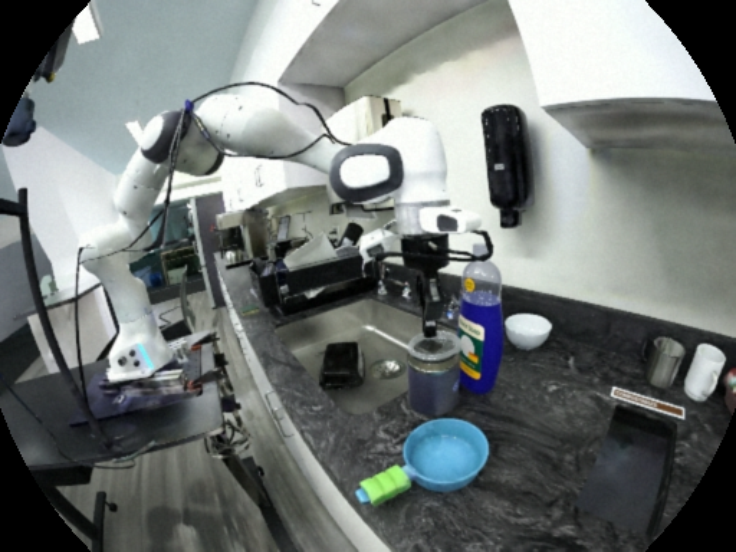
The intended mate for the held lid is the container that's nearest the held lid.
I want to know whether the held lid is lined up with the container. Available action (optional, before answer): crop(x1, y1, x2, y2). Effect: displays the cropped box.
crop(340, 280, 490, 430)
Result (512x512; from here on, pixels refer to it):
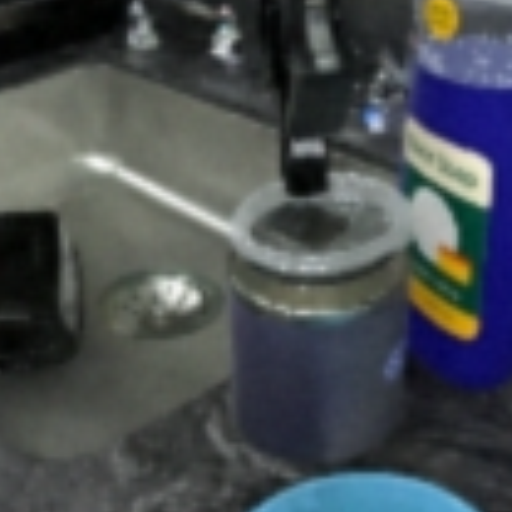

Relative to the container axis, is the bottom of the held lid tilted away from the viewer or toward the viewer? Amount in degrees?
1° toward

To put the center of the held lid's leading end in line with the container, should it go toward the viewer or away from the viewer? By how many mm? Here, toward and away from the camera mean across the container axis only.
Unclear from this view: somewhere between 22 mm toward and 3 mm toward. A closer look or another angle would help.

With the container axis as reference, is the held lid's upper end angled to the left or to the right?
Left

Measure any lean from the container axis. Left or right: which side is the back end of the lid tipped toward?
Left

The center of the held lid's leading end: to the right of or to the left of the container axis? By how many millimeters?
Can't tell exactly from this view: somewhere between 7 mm left and 3 mm right. A closer look or another angle would help.

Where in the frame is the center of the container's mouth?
(319, 258)

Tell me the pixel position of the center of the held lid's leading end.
(322, 245)

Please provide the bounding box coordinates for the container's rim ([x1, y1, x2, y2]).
[234, 216, 404, 308]

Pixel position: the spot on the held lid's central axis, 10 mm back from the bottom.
(321, 228)

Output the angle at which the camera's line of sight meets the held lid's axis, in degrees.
59

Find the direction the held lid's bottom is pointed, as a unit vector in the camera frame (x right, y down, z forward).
[0.16, 0.96, 0.23]

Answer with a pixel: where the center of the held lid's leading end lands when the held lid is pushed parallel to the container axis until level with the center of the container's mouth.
(322, 251)

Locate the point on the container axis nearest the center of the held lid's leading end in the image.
(319, 253)
